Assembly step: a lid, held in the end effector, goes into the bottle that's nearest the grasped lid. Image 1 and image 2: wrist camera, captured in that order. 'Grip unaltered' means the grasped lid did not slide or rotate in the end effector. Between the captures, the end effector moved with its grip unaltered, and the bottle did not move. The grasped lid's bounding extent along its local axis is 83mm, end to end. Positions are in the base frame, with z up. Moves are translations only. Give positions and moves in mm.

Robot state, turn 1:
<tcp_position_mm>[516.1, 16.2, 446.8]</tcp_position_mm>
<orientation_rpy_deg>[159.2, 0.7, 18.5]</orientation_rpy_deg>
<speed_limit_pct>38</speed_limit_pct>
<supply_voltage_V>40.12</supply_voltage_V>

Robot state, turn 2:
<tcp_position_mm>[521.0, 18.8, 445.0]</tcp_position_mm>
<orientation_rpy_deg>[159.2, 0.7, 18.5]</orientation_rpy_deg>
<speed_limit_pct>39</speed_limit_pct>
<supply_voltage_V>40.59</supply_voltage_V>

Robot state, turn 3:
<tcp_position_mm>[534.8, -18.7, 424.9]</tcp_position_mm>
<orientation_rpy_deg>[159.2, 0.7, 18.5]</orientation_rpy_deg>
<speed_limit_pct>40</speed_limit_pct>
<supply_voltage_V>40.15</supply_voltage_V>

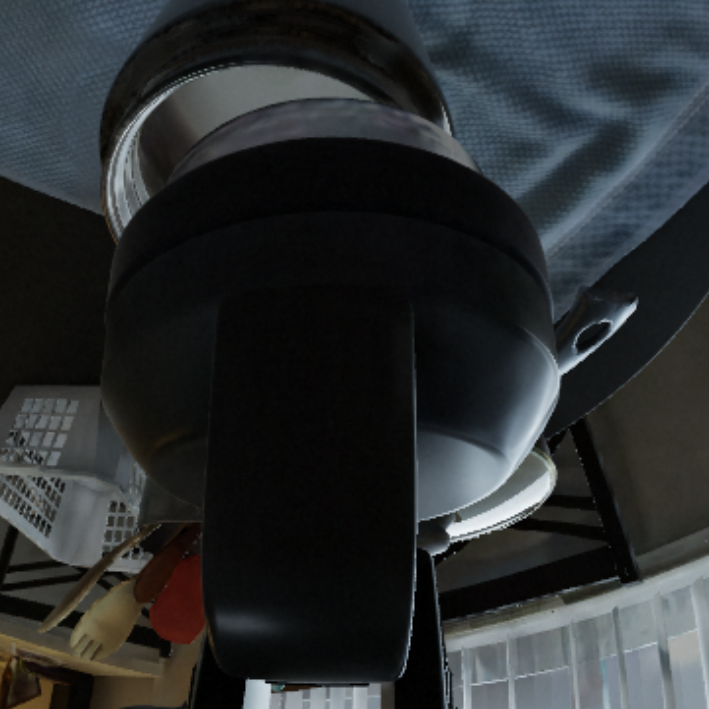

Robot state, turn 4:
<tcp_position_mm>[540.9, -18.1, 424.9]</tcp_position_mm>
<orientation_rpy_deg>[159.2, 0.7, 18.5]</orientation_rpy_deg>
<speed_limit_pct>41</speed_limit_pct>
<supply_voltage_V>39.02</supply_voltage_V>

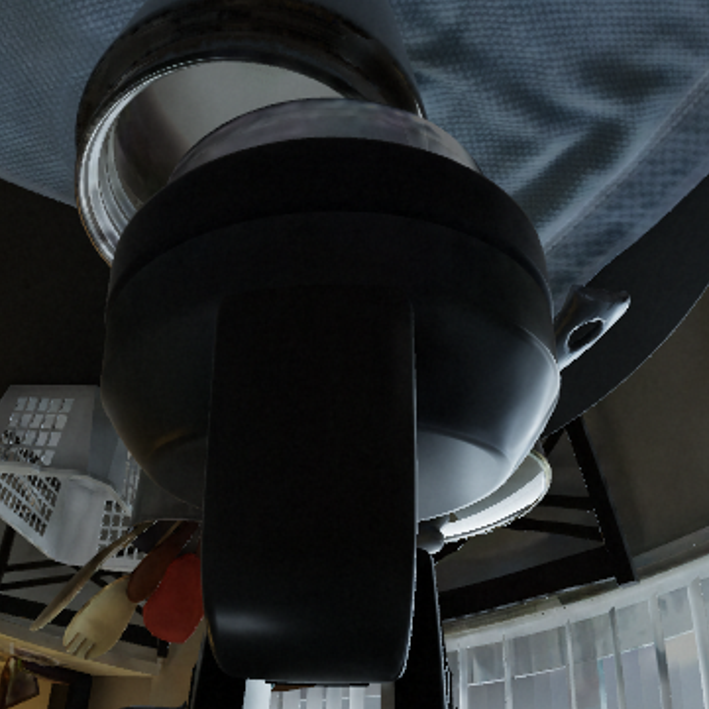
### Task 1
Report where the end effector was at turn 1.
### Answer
[516.1, 16.2, 446.8]

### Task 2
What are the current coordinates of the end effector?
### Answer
[540.9, -18.1, 424.9]

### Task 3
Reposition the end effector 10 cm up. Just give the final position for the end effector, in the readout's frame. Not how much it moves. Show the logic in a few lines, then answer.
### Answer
Now at [540.9, -18.1, 424.9]
Move by [0.0, 0.0, 100.0]
x: 540.9 + 0.0 = 540.9
y: -18.1 + 0.0 = -18.1
z: 424.9 + 100.0 = 524.9
Answer: [540.9, -18.1, 524.9]
